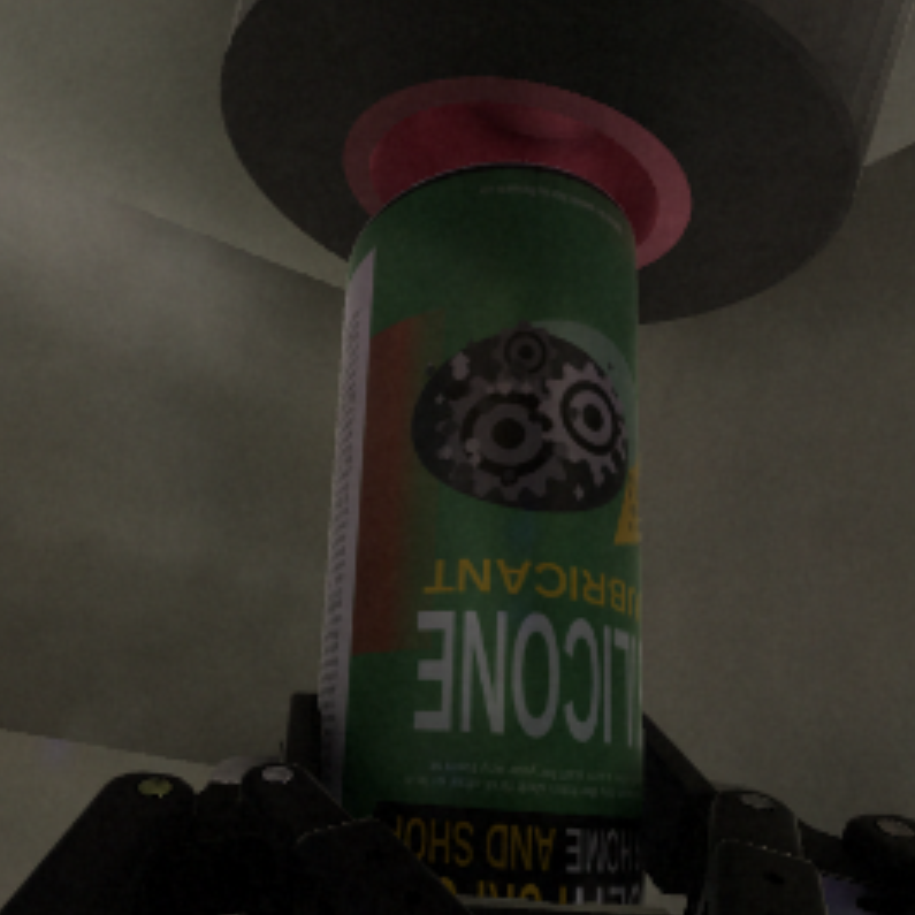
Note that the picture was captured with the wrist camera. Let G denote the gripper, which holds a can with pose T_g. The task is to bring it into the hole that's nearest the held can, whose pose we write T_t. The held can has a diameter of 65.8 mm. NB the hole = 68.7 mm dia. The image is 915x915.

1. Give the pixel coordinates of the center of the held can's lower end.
(486, 269)
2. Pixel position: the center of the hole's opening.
(508, 202)
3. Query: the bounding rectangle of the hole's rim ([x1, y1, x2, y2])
[369, 102, 657, 272]
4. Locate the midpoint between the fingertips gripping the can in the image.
(458, 729)
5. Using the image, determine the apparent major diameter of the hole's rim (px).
292
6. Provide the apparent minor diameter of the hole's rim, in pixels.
163
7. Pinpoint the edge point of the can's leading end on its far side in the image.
(471, 349)
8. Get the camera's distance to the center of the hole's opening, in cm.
21.0 cm
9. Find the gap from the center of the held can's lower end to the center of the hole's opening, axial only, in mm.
18
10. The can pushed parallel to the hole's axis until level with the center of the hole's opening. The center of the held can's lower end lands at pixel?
(507, 192)
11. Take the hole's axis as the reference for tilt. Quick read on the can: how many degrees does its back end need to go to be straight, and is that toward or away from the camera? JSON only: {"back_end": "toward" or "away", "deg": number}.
{"back_end": "away", "deg": 15.3}
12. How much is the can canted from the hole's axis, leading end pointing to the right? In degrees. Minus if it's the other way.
-12.0
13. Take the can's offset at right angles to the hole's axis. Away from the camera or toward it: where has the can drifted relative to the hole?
Toward it
